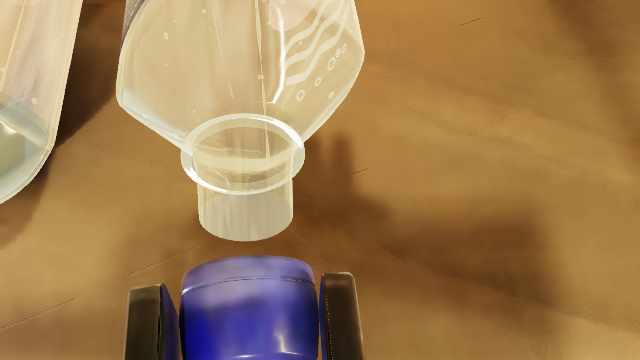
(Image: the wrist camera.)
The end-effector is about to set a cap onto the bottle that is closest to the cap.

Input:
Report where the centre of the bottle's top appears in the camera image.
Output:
[246, 216]

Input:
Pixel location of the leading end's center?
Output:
[248, 272]

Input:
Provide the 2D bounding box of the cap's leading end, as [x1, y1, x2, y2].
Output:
[181, 254, 312, 288]

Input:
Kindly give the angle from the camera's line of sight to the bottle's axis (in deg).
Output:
56°

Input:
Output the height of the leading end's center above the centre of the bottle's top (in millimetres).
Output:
14.3 mm

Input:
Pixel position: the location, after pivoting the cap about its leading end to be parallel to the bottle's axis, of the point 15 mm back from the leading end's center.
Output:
[250, 334]

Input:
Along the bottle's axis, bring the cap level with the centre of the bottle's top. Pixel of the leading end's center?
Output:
[245, 221]

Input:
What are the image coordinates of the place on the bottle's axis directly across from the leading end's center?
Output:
[249, 269]

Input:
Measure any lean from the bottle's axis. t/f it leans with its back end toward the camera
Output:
false

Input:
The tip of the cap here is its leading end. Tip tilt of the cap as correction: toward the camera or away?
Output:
As correction, the tip should be tilted 14° away from the camera.

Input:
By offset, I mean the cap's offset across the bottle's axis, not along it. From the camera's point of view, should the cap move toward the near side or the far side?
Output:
Toward the near side.

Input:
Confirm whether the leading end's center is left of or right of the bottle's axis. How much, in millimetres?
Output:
Left, 0.3 mm
